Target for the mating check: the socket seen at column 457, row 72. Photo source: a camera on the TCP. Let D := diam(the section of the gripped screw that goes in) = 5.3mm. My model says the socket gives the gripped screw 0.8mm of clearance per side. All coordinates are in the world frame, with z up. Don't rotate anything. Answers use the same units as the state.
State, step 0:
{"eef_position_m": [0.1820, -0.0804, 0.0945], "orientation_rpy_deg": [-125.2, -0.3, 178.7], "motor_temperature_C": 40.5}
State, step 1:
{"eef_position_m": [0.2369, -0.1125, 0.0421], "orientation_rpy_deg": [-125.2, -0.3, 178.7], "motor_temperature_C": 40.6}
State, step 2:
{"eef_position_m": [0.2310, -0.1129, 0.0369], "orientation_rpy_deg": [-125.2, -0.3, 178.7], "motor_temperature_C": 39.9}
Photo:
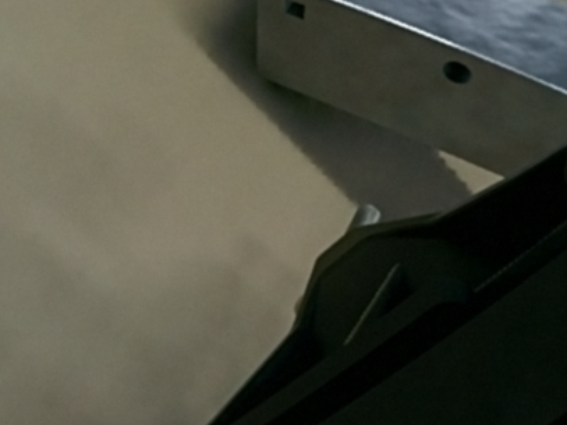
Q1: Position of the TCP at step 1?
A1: [0.2369, -0.1125, 0.0421]
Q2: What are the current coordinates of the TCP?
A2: [0.2310, -0.1129, 0.0369]
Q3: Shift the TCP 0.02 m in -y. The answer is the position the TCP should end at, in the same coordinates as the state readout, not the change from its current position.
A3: [0.2310, -0.1329, 0.0369]
